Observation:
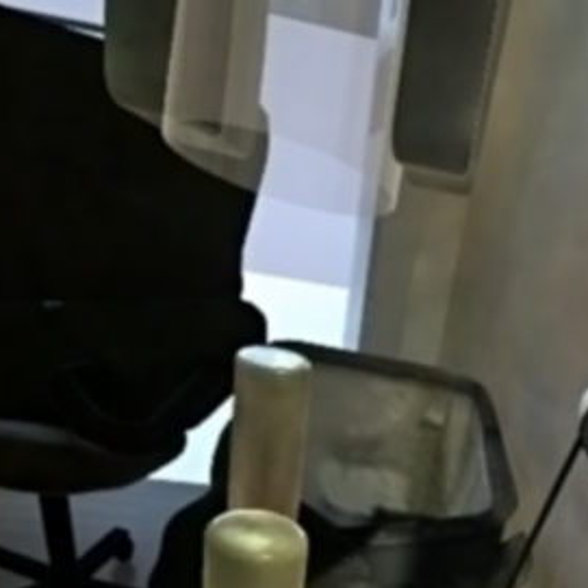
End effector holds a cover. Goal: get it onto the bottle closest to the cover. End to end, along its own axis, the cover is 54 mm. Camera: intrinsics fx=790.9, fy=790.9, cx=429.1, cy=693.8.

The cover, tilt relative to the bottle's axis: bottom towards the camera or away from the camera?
Towards
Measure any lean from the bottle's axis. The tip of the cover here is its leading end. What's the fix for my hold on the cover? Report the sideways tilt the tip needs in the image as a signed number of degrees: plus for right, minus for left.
5.6°
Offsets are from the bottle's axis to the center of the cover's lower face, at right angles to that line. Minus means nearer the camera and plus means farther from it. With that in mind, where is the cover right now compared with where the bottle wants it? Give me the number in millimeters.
+3 mm
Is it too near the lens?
No
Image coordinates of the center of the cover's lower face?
[282, 174]
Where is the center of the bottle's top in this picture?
[257, 530]
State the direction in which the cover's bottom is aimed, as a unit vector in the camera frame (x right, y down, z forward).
[-0.23, 0.93, 0.29]
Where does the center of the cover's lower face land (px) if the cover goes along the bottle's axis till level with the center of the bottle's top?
[260, 520]
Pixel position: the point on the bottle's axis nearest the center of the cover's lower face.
[279, 178]
